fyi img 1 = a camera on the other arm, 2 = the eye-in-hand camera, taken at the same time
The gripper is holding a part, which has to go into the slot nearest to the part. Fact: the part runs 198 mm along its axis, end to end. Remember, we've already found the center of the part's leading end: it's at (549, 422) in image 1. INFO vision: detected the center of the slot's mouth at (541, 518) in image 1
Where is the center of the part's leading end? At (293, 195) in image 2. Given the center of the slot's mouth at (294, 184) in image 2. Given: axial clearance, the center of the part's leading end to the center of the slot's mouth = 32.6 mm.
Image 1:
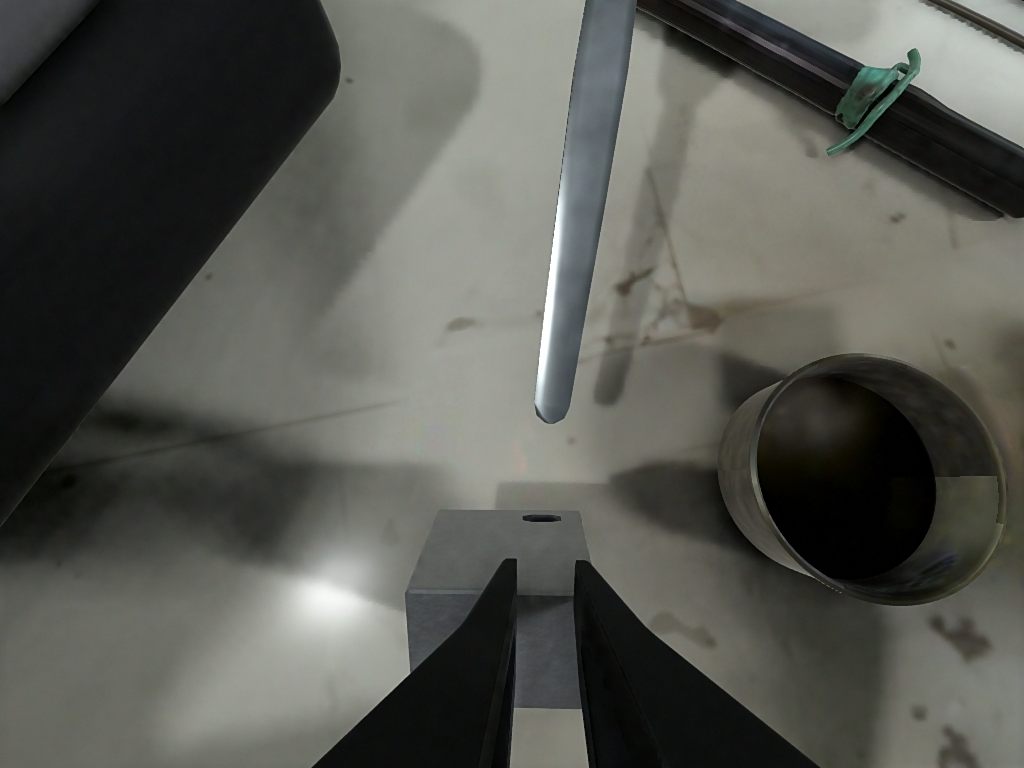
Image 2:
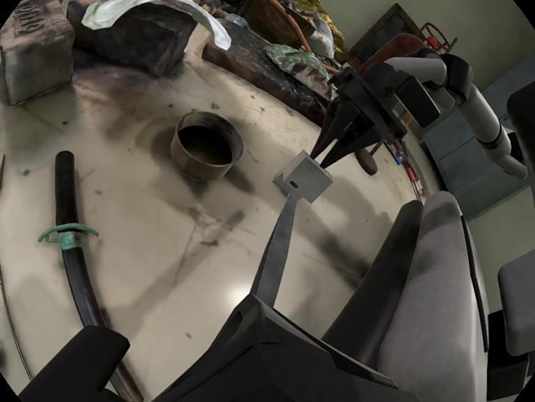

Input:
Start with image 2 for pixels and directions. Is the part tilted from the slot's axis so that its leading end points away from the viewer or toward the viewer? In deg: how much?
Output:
2° away

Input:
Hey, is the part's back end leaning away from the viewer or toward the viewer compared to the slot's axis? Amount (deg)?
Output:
2° toward

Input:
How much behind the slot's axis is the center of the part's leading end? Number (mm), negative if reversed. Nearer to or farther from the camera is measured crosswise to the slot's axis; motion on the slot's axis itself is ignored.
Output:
-0.8

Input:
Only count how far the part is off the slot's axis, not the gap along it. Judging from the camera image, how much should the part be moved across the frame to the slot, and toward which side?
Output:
2.4 mm toward the right

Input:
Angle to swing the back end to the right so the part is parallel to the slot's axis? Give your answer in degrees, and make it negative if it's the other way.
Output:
9

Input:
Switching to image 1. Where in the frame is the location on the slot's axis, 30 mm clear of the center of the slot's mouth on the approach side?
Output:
(542, 431)

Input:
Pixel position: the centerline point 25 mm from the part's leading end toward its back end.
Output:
(560, 343)

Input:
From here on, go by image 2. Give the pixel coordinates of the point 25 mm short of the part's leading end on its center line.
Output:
(290, 204)

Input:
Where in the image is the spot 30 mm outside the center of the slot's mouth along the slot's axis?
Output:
(295, 194)

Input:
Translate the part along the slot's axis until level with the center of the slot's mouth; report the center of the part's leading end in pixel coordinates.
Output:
(292, 184)

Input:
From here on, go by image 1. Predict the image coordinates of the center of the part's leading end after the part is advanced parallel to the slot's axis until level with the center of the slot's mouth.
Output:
(548, 516)

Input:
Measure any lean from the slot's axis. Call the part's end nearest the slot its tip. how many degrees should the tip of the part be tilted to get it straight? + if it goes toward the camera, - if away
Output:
-6°

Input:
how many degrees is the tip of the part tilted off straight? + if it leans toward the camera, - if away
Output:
+6°
